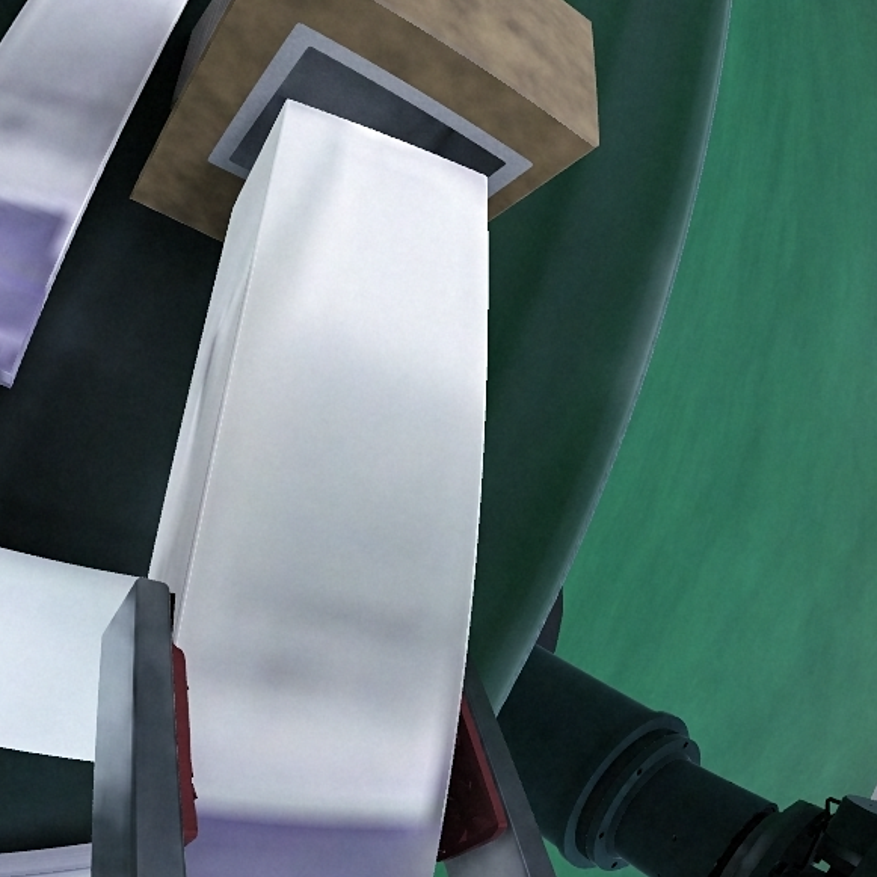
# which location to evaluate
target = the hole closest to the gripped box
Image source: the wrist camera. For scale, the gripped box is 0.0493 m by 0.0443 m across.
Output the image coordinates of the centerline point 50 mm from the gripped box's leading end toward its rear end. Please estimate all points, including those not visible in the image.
(327, 380)
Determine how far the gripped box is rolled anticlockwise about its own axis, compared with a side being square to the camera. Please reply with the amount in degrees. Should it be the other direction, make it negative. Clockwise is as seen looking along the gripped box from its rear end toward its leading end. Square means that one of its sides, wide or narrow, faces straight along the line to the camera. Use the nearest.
-19
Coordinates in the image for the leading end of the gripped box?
(352, 192)
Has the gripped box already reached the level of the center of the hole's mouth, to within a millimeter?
no
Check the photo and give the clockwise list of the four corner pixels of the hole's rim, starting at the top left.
(309, 45), (507, 163), (396, 247), (228, 160)
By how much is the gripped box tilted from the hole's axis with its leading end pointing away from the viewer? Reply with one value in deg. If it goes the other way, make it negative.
1
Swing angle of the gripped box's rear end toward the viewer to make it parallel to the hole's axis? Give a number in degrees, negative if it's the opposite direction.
-1
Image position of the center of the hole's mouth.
(359, 159)
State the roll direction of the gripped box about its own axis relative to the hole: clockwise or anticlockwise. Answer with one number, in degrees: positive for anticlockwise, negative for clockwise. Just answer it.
7
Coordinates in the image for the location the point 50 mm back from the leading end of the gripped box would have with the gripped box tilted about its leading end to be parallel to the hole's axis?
(302, 377)
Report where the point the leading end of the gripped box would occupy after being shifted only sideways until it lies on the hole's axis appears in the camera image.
(352, 187)
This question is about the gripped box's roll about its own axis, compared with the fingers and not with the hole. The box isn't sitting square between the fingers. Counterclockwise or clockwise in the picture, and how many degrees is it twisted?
Counterclockwise, 10°
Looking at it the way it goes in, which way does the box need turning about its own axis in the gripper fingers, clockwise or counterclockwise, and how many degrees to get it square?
10° clockwise
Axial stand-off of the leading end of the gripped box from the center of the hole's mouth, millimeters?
9 mm
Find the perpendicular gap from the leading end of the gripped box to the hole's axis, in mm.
2 mm
